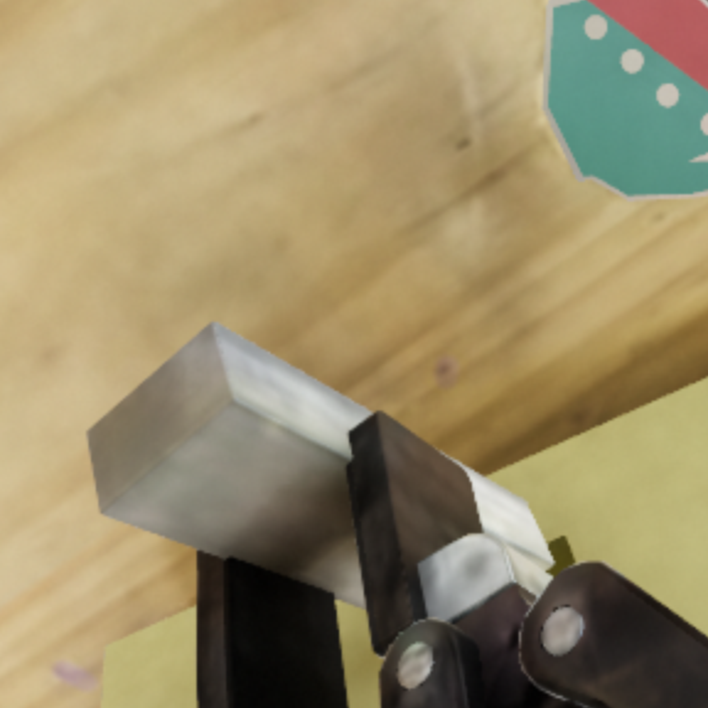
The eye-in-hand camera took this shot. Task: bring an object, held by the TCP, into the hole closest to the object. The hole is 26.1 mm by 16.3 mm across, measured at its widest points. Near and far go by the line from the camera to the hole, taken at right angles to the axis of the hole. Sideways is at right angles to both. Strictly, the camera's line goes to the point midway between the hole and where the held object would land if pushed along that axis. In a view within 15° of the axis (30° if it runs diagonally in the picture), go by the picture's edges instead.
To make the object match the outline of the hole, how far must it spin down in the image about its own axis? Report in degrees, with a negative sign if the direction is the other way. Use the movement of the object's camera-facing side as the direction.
2

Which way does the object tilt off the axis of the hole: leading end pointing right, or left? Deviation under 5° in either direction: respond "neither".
right

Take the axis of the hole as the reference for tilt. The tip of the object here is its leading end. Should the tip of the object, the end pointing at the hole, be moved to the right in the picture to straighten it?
No

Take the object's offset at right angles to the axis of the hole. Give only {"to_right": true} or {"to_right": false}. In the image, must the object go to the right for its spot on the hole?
{"to_right": true}

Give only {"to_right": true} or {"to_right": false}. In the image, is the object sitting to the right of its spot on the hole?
{"to_right": false}

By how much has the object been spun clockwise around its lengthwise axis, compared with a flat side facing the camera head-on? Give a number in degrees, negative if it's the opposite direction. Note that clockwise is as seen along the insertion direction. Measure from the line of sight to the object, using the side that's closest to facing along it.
35

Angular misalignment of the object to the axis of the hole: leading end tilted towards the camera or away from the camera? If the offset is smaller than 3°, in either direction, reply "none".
away

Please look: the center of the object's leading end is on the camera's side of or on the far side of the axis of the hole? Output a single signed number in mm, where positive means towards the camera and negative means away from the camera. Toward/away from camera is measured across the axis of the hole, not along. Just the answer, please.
-1.8

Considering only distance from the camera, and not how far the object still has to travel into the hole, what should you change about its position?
Move it closer to the camera

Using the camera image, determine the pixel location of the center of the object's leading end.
(488, 570)

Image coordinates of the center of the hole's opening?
(511, 594)

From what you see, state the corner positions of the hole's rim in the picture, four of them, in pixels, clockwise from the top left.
(438, 590), (565, 534), (589, 598), (455, 658)

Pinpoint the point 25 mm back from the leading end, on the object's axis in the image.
(402, 530)

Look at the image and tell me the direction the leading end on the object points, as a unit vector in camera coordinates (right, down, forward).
[0.51, 0.37, 0.77]

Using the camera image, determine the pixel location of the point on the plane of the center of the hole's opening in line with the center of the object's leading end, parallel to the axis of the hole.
(502, 592)

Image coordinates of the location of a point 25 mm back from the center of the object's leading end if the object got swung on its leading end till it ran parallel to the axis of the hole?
(434, 481)

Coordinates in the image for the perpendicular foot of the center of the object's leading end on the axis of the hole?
(498, 572)
